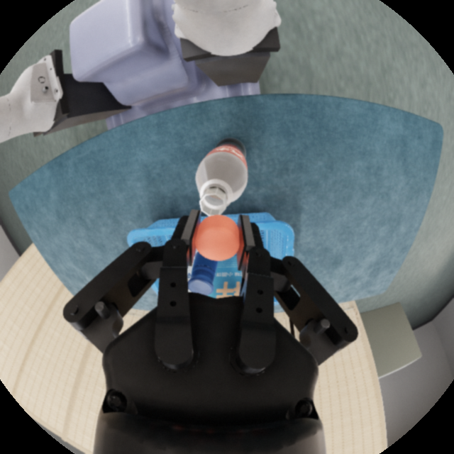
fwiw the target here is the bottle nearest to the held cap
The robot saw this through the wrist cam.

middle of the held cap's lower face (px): (218, 231)
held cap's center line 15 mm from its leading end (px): (217, 244)
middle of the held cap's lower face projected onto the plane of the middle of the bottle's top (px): (222, 208)
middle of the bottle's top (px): (212, 205)
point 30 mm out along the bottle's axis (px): (206, 224)
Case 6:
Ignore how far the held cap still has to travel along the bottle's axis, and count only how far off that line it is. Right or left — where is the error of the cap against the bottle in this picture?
Right
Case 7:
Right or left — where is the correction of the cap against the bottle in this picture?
Left
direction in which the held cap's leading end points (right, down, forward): [0.02, -0.57, 0.82]
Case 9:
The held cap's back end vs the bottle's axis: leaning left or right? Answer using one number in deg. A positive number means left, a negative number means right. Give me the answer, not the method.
-4
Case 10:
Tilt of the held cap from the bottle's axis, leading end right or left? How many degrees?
left, 4 degrees
